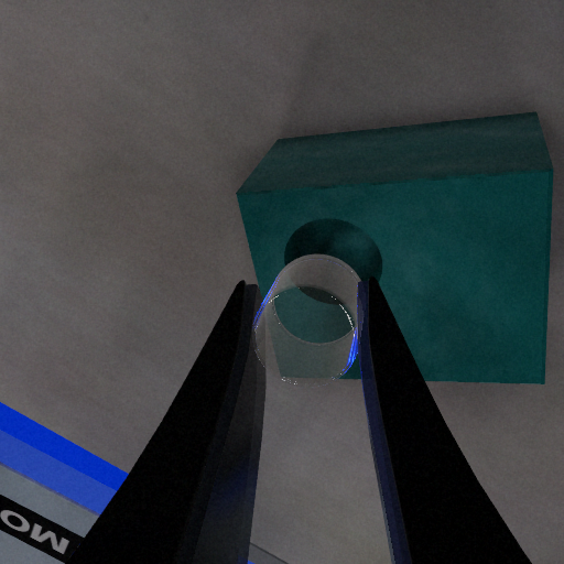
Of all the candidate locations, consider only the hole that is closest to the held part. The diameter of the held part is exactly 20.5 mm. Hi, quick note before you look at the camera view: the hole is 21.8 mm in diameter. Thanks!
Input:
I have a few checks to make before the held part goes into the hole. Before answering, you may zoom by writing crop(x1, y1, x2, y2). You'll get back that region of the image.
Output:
crop(170, 180, 440, 450)
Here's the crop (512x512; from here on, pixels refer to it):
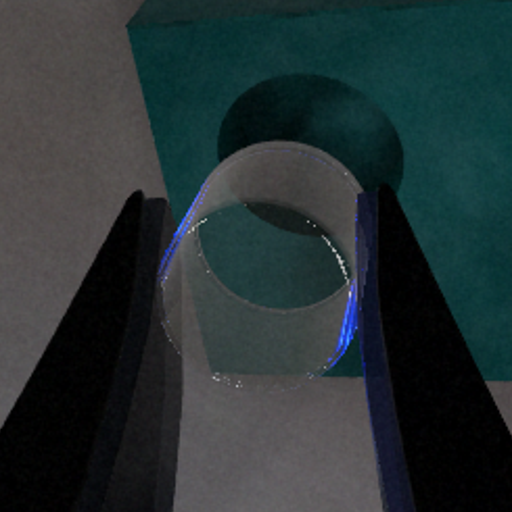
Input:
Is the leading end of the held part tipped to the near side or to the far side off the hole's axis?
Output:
Far side
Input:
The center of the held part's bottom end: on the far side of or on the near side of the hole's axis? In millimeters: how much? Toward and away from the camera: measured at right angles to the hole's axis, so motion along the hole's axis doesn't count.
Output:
Far side, 6.1 mm
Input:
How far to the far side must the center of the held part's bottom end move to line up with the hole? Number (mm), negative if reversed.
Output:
-6.1
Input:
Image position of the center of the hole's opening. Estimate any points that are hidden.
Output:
(308, 158)
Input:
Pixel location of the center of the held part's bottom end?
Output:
(281, 228)
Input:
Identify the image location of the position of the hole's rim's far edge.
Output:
(282, 229)
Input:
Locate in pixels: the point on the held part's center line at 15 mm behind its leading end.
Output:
(267, 267)
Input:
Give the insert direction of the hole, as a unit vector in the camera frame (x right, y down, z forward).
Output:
[0.26, -0.53, 0.81]
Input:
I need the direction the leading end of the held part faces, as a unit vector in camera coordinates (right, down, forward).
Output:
[0.15, -0.23, 0.96]
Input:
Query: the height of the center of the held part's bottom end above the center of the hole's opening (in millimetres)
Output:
6.4 mm
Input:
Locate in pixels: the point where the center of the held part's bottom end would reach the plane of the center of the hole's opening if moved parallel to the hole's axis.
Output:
(292, 198)
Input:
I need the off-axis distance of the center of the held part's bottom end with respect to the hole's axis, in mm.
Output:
6.1 mm
